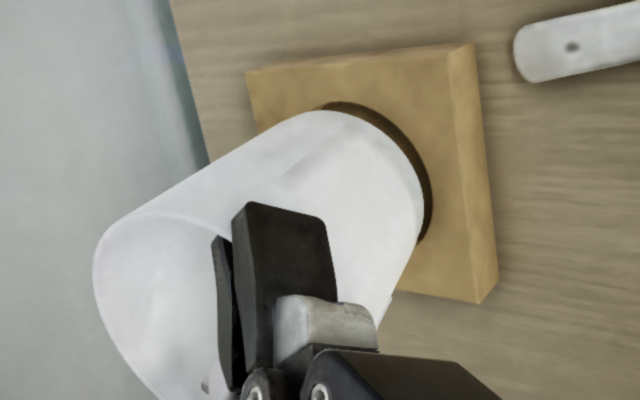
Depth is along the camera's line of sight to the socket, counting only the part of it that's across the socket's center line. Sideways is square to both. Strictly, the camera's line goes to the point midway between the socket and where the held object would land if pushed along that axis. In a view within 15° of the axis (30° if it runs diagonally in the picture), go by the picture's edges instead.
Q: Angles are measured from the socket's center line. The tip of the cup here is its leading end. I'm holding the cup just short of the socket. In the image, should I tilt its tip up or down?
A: Down

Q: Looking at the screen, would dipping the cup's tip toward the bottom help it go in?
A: Yes

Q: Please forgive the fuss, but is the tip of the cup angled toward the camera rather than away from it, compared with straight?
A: No

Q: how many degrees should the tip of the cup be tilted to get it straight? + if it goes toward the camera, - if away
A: +7°

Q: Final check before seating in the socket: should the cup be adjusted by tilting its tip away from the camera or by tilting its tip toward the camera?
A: It should be adjusted by tilting its tip 7° toward the camera.

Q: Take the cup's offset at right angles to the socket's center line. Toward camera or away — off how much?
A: 7.8 mm toward the camera.

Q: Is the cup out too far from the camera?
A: No
